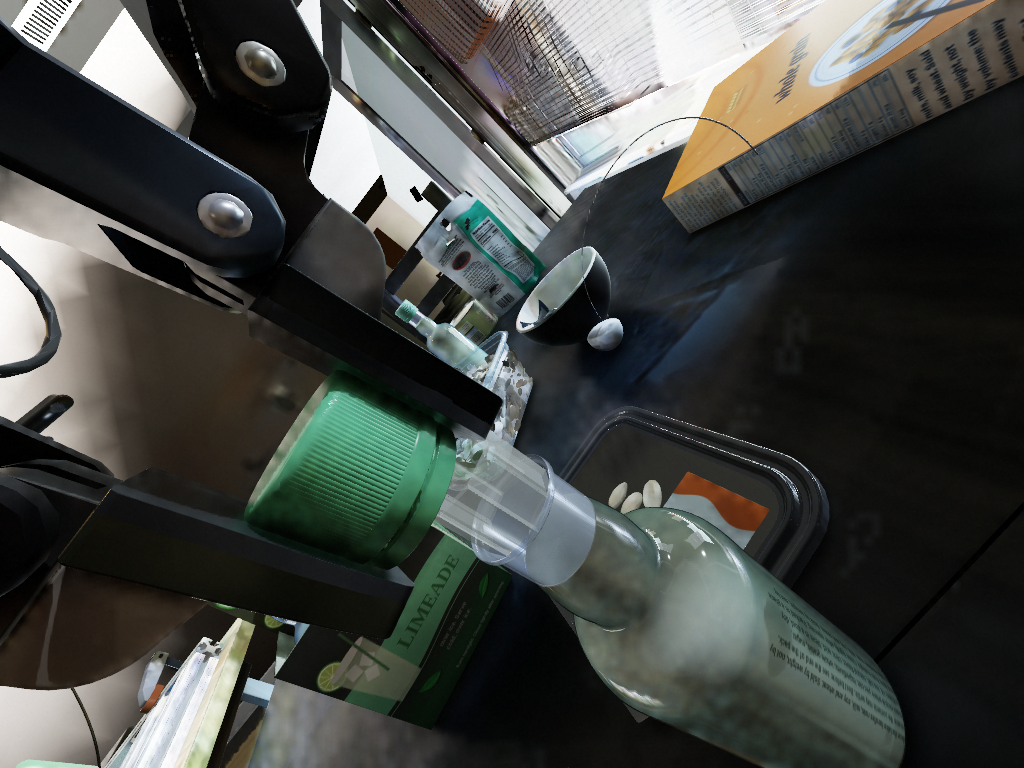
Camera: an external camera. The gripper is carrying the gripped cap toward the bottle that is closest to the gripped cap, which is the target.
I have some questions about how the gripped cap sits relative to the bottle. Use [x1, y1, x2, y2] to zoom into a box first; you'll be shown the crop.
[220, 380, 550, 710]
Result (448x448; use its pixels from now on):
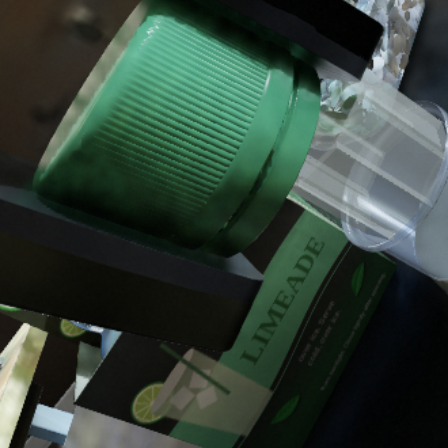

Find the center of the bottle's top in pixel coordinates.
(318, 122)

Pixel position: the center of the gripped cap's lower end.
(261, 153)

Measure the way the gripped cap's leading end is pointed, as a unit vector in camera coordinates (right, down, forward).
[0.75, 0.50, 0.44]

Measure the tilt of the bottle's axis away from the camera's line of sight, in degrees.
68°

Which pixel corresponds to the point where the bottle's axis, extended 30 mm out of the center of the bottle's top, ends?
(133, 3)

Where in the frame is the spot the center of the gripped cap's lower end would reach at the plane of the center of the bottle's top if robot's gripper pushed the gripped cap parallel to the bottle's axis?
(307, 180)

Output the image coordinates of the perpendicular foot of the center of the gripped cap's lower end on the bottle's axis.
(278, 96)

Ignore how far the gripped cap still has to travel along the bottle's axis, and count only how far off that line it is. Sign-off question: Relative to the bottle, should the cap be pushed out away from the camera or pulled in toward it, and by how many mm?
Out away from the camera, 7.6 mm

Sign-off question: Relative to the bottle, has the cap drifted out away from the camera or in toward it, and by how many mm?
In toward the camera, 7.6 mm

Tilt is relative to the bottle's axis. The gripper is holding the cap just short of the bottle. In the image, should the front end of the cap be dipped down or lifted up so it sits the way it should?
down

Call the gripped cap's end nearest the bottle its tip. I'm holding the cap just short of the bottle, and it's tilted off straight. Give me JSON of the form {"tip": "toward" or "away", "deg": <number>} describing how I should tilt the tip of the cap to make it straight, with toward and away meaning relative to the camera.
{"tip": "toward", "deg": 4}

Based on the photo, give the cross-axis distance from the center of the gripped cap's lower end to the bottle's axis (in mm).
10.5 mm
